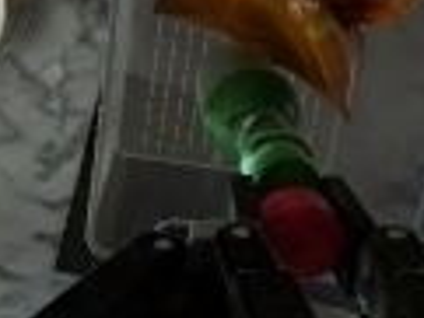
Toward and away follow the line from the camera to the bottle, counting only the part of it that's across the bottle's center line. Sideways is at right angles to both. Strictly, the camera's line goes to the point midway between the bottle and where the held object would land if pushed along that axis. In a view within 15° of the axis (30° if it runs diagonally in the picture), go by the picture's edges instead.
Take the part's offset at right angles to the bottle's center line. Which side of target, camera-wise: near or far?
Far.
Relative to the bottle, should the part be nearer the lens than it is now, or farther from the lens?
Nearer
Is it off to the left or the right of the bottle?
left
